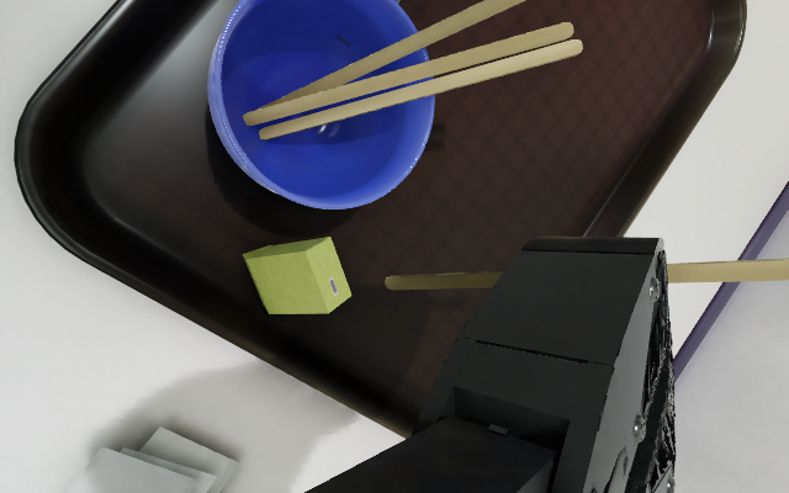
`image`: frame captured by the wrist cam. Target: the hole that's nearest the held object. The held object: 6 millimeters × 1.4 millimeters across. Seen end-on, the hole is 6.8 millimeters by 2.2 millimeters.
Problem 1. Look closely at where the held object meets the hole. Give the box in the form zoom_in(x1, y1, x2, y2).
zoom_in(310, 200, 510, 400)
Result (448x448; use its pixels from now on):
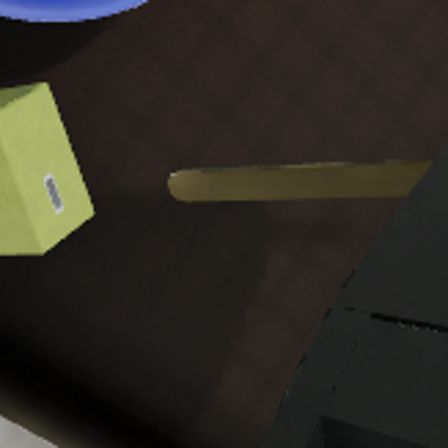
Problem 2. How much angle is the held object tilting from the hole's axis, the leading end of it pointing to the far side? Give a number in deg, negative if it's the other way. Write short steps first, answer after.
If it were straight, the held object would be seen about 52° from end-on
It's seen about 58° from end-on
Its rear end leans 58 - 52 = 6° to the far side, so its leading end points to the near side
Final answer: -6
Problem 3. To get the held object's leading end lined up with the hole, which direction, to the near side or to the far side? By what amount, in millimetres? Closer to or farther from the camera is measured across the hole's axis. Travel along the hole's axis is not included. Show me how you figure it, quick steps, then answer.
Leading end at (170, 186), hole at (53, 193)
Gap along the axis ≈ 31.2 mm
Pushed straight in, it lands at (47, 193)
Its miss has a component of 6.4 px to the near side
Scale that way ≈ 3.58 px/mm
Offset = 6.4 / 3.58 = 1.8 mm
Final answer: Far side, 1.8 mm
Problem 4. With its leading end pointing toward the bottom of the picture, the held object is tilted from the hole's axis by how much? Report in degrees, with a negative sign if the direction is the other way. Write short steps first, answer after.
Leading end at (170, 186)
30 mm back along its center line: (325, 180)
If it were straight, that would be at (315, 177)
The difference has a component of 4.0 px toward the bottom of the picture
At about 6.15 px/mm, that's 4.0 / 6.15 = 0.7 mm
Its rear end leans asin(0.7 / 30) = 1° that way, so its leading end points toward the top of the picture
Final answer: -1
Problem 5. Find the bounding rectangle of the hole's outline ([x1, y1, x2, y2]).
[44, 176, 62, 211]
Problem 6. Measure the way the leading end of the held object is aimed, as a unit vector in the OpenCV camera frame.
[-0.86, 0.07, 0.50]
